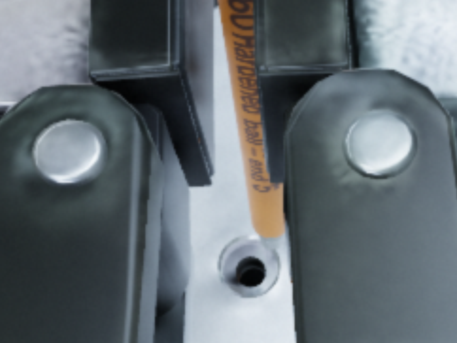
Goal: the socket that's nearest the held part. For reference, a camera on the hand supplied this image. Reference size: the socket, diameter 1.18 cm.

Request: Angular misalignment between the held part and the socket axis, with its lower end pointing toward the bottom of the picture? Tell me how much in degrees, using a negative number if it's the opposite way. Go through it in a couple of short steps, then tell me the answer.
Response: Lower end at (272, 240)
50 mm back along its center line: (261, 131)
If it were straight, that would be at (264, 172)
The difference has a component of 41.9 px toward the top of the picture
At about 6.06 px/mm, that's 41.9 / 6.06 = 6.9 mm
Its back end leans asin(6.9 / 50) = 8° that way, so its lower end points toward the bottom of the picture
Final answer: 8

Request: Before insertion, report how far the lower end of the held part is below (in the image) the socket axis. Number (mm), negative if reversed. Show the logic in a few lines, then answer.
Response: Lower end at (272, 240), socket at (249, 266)
Gap along the axis ≈ 3.1 mm
Pushed straight in, it lands at (273, 243)
Its miss has a component of 22.7 px toward the top of the picture
Scale that way ≈ 4.79 px/mm
Offset = 22.7 / 4.79 = 4.7 mm
Final answer: -4.7

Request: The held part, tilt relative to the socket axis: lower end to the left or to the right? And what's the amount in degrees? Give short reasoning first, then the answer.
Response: Lower end at (272, 240)
50 mm back along its center line: (261, 131)
If it were straight, that would be at (264, 172)
The difference has a component of 3.4 px to the left
At about 6.35 px/mm, that's 3.4 / 6.35 = 0.5 mm
Its back end leans asin(0.5 / 50) = 1° that way, so its lower end points to the right
Final answer: Right, 1°

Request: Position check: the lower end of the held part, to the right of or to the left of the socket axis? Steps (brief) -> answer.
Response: Lower end at (272, 240), socket at (249, 266)
Gap along the axis ≈ 3.1 mm
Pushed straight in, it lands at (273, 243)
Its miss has a component of 24.1 px to the right
Scale that way ≈ 4.83 px/mm
Offset = 24.1 / 4.83 = 5.0 mm
Final answer: Right

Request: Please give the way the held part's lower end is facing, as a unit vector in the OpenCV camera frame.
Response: [0.04, 0.47, 0.88]

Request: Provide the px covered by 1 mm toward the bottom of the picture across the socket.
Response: 4.8

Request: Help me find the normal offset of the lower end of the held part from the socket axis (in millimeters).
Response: 6.9 mm
